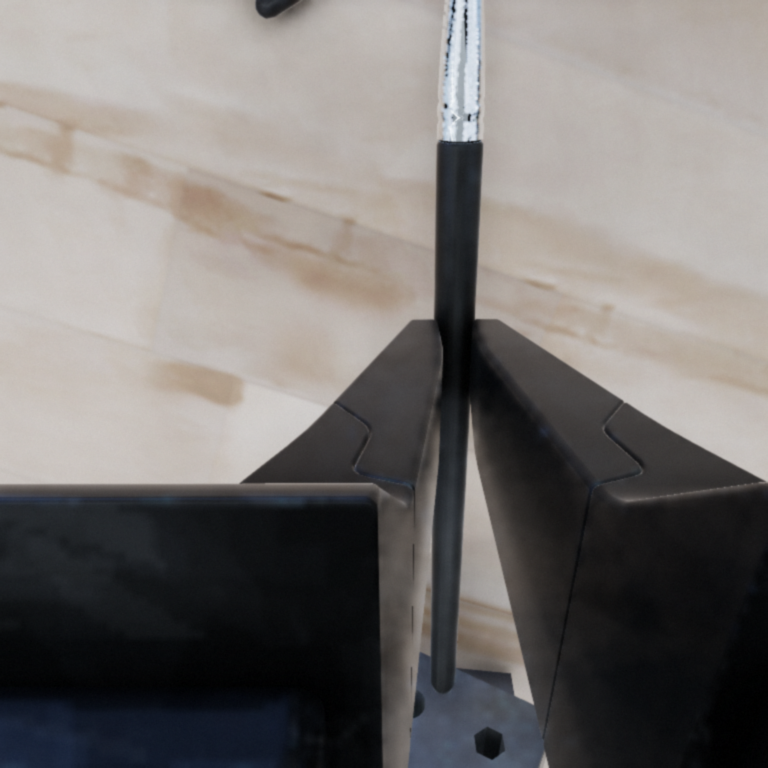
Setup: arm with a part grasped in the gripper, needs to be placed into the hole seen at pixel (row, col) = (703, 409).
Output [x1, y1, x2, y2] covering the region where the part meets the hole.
[350, 558, 560, 768]
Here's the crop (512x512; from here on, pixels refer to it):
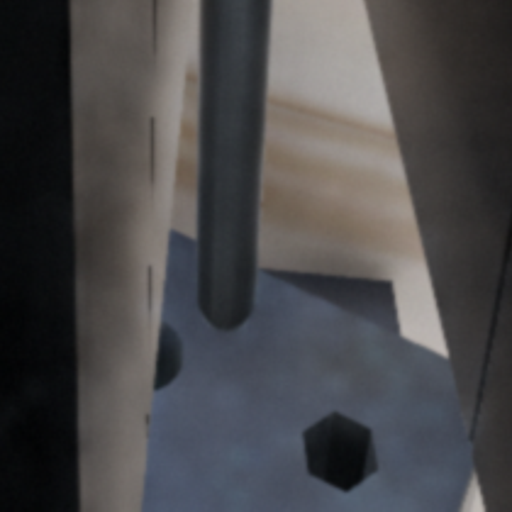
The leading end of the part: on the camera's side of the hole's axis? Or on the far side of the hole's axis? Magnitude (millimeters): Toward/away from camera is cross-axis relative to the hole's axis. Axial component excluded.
0 mm
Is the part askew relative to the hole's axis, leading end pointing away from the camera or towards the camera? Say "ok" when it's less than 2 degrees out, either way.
towards
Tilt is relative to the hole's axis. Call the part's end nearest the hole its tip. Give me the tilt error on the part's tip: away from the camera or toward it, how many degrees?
Toward the camera, 11°
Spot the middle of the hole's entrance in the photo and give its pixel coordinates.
[145, 353]
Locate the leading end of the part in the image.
[225, 319]
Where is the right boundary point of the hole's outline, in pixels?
[183, 356]
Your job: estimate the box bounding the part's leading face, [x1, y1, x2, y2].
[199, 297, 252, 341]
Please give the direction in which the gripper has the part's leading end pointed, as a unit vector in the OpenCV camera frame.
[0.02, 0.89, 0.45]
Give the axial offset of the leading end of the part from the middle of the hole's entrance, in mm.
7 mm
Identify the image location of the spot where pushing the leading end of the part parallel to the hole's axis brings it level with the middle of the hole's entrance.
[222, 362]
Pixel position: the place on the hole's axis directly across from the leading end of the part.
[145, 310]
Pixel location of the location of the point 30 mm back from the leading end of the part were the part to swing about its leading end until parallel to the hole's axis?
[239, 100]
